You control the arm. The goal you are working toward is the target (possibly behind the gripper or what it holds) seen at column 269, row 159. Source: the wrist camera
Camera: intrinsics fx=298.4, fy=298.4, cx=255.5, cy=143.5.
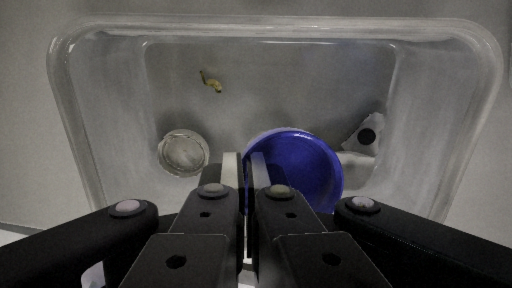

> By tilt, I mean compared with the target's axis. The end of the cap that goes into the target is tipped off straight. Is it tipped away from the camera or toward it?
away
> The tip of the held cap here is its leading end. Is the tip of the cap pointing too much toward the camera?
No
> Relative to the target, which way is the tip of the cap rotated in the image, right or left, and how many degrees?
Left, 7 degrees
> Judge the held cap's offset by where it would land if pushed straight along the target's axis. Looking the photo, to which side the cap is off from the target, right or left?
Right
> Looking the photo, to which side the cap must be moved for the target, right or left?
Left
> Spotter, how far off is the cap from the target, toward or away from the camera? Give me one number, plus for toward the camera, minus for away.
-2.0 mm
